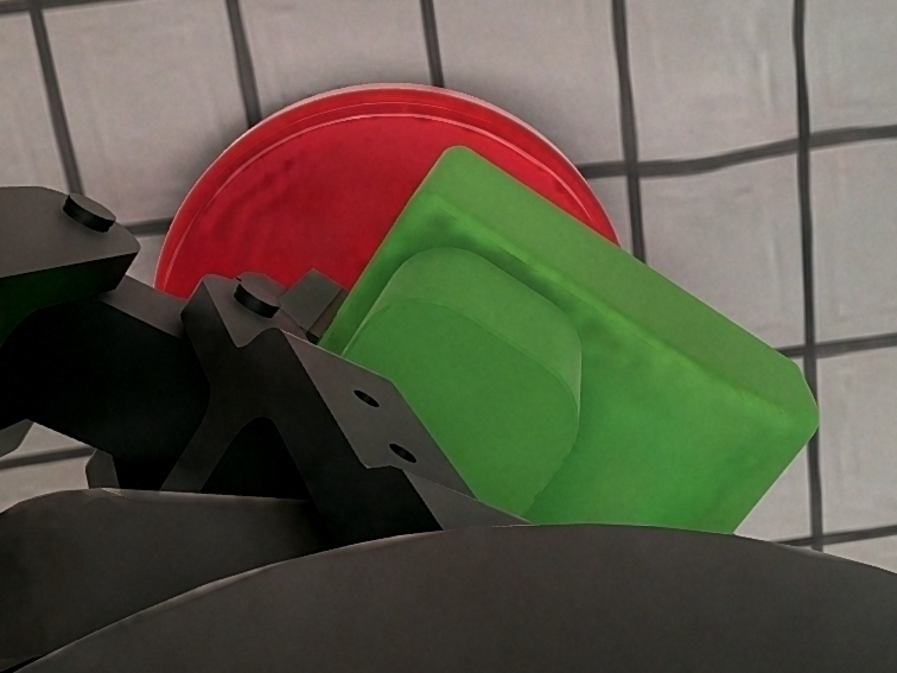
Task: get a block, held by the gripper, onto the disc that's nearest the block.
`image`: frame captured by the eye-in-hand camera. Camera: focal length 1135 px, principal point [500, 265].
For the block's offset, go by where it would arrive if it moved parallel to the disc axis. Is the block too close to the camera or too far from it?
Too close
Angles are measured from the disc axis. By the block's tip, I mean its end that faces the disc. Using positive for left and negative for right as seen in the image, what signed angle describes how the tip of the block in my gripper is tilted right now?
-8°
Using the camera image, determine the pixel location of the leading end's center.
[516, 417]
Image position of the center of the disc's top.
[394, 335]
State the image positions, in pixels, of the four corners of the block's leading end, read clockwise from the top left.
[453, 136], [807, 369], [571, 664], [243, 461]
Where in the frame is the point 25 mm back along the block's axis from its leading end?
[504, 490]
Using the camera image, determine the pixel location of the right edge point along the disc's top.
[628, 321]
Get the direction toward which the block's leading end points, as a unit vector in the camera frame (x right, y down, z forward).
[0.08, -0.28, 0.96]
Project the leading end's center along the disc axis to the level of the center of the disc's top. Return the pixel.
[497, 317]
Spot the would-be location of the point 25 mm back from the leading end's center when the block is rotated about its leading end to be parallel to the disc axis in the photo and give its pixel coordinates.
[530, 490]
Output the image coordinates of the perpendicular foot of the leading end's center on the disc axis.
[387, 440]
